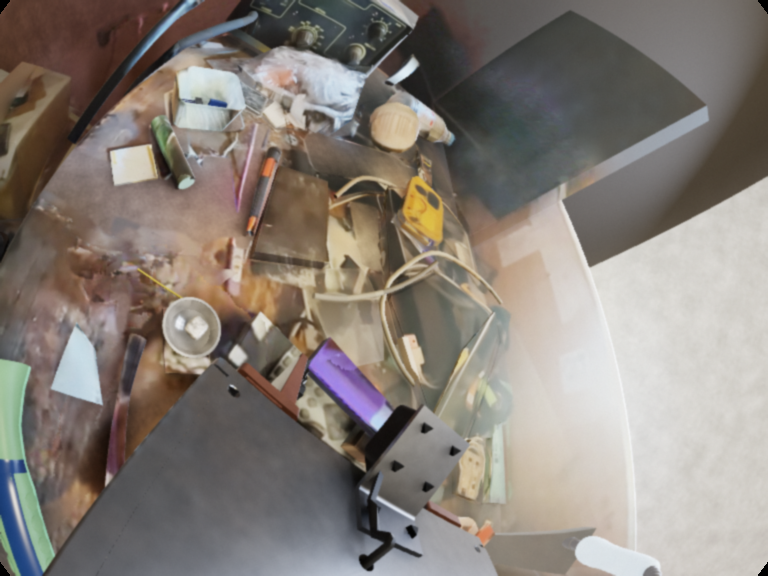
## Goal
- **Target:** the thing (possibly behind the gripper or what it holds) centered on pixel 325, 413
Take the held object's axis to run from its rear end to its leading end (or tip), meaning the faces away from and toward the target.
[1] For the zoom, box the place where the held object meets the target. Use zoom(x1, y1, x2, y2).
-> zoom(150, 130, 480, 460)
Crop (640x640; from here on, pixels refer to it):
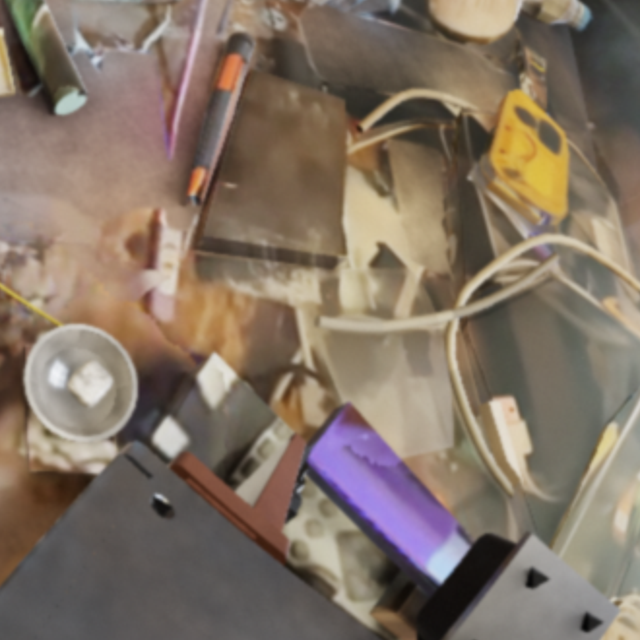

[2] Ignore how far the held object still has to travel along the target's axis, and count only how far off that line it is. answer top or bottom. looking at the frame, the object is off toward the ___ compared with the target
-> top

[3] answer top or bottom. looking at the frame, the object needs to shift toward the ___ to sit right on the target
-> bottom

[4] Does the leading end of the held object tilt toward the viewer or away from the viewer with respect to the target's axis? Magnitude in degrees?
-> 5° away

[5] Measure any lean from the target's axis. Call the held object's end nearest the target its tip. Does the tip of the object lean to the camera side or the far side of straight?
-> It leans to the far side, by 5°.

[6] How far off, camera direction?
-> 4.0 mm too far from the camera.
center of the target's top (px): x=340, y=550
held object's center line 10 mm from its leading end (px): x=404, y=506
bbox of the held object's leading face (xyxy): [290, 410, 470, 603]
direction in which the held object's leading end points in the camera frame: [-0.62, 0.37, 0.69]
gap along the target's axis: 24.2 mm
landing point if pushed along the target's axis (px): x=343, y=519
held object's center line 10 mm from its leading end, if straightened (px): x=406, y=505
